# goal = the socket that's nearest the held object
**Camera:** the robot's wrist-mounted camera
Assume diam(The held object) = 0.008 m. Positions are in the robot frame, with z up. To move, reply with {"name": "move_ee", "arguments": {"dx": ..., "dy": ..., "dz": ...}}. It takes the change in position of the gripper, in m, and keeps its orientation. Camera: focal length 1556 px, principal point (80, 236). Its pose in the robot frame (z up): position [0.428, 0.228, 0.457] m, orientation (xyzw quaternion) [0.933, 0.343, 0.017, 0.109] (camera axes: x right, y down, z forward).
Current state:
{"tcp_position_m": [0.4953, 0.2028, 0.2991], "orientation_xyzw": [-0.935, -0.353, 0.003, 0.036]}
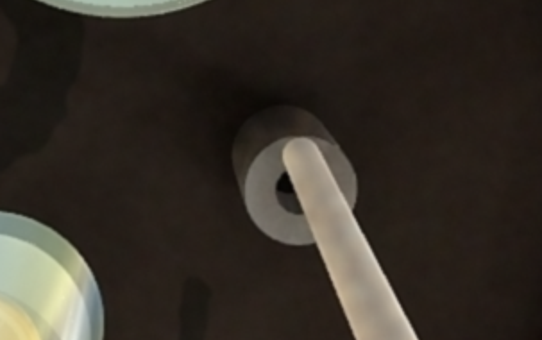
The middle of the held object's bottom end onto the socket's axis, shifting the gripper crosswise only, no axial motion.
{"name": "move_ee", "arguments": {"dx": 0.0065, "dy": -0.0064, "dz": 0.0000}}

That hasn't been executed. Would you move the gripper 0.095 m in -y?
{"name": "move_ee", "arguments": {"dx": 0.0000, "dy": -0.0950, "dz": 0.0000}}
